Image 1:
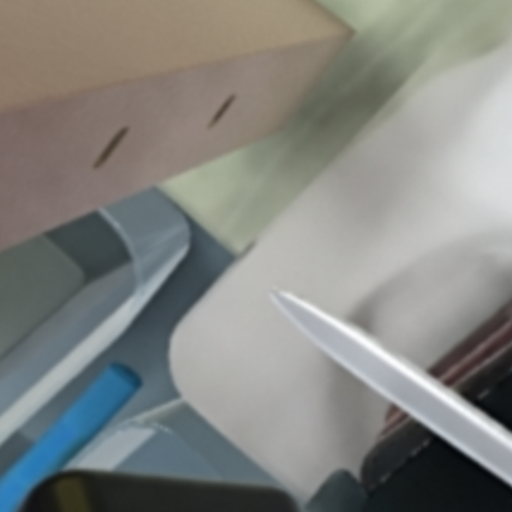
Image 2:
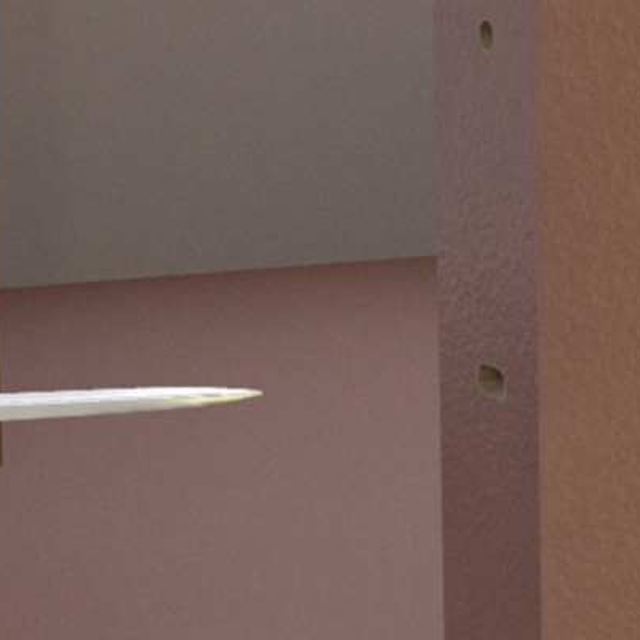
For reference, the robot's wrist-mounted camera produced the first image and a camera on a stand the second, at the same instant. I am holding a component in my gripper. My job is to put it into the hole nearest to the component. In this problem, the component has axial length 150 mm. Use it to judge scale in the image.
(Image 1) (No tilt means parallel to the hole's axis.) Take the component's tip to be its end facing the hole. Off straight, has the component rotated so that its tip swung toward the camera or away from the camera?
Away from the camera
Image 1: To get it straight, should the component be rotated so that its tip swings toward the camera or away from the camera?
Toward the camera
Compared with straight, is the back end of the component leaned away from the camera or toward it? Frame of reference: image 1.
Toward the camera
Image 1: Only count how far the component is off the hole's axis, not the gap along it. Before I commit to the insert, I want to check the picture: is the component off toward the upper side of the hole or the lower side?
It's off toward the lower side in the picture.
